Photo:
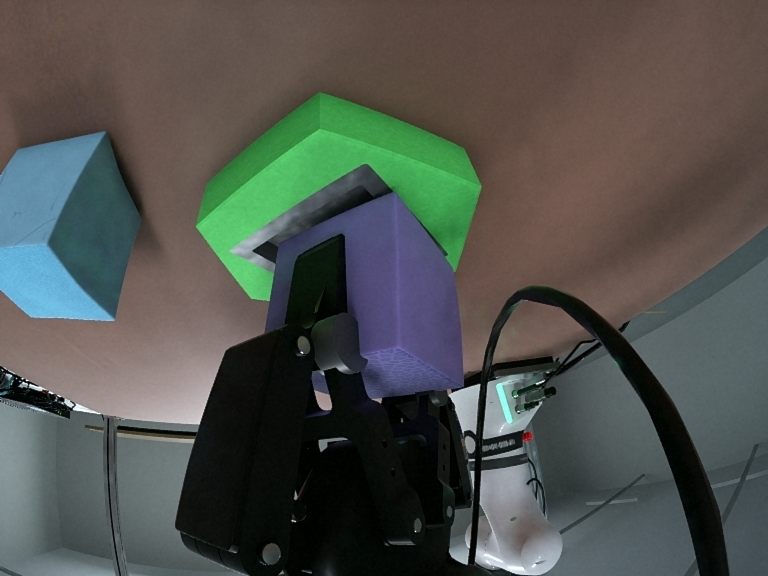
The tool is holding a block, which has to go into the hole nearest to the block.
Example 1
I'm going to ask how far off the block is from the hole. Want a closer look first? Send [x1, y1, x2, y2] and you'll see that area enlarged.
[200, 60, 570, 430]
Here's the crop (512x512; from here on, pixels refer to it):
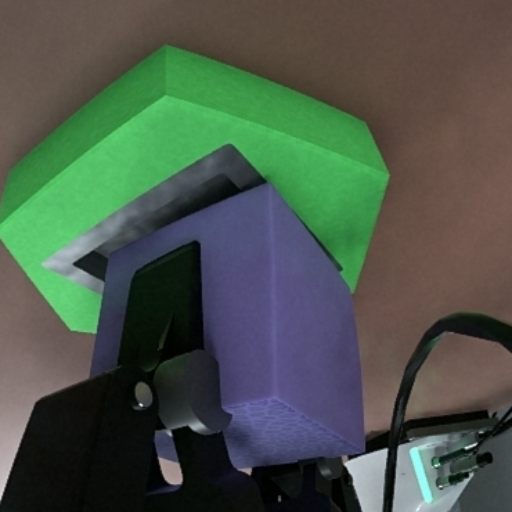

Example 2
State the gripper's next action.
Swing the block's tail end 8° to the right, pivoting on its leading end. Shift the block 12.0 mm to the left and 3.7 mm further from the camera. Then push it straight in.

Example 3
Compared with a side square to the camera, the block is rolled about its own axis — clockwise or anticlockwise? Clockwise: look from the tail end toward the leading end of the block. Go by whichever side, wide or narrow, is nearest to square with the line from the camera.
anticlockwise

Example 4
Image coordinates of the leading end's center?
[235, 269]

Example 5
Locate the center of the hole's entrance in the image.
[199, 265]

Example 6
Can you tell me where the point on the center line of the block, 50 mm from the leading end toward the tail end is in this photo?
[232, 413]

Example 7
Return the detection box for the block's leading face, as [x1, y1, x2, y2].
[108, 179, 351, 328]

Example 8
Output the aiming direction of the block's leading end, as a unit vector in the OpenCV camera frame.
[0.00, -0.87, 0.50]

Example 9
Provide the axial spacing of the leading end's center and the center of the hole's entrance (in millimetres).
6.1 mm

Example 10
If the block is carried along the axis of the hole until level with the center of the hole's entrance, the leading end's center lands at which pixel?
[233, 255]

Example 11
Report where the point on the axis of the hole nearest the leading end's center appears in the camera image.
[201, 279]
